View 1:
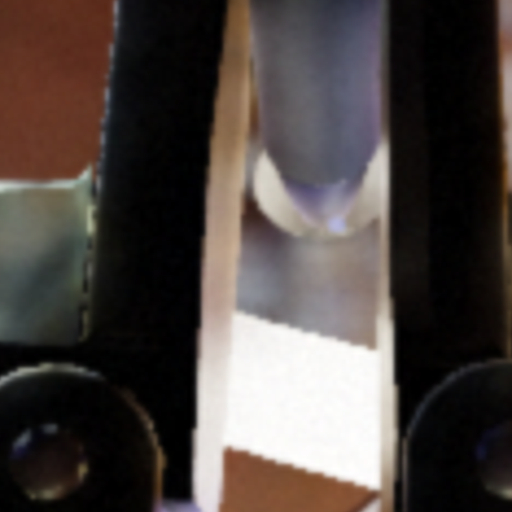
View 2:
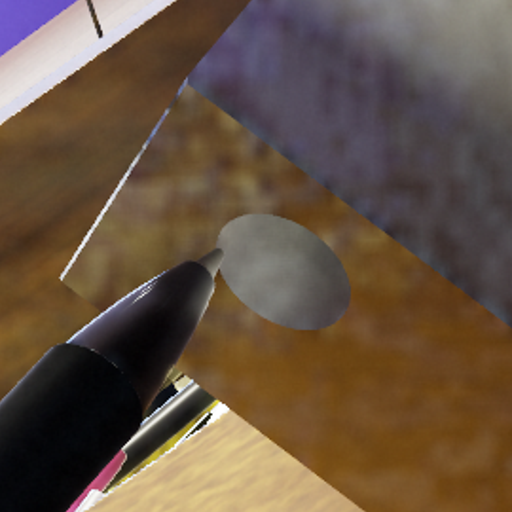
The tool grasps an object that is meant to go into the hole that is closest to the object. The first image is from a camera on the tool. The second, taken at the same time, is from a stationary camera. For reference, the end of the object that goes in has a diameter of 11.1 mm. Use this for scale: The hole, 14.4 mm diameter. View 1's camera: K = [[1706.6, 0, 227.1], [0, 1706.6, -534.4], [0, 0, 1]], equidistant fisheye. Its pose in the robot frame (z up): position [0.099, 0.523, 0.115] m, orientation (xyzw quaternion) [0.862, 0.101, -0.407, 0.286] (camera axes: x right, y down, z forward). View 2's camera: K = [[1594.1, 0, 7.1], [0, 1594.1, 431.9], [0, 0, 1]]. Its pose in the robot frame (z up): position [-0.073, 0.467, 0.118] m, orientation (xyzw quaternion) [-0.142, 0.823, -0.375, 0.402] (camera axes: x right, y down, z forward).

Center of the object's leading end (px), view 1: (324, 229)
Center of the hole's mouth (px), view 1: (322, 180)
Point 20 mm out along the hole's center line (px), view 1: (319, 75)
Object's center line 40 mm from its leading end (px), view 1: (317, 33)
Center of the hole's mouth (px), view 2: (281, 273)
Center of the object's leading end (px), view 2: (220, 251)
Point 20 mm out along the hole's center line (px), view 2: (182, 411)
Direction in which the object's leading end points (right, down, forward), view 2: [0.60, -0.64, 0.48]
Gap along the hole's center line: 1 mm
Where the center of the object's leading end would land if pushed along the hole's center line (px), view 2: (223, 247)
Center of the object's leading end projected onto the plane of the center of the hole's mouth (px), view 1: (324, 231)

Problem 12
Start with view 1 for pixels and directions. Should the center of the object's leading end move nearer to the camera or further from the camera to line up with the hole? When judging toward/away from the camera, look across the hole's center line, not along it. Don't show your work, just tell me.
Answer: Further

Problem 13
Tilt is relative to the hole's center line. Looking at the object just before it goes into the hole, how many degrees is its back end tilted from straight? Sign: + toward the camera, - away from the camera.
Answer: +5°

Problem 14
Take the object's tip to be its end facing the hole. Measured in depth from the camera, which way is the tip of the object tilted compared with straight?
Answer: Away from the camera
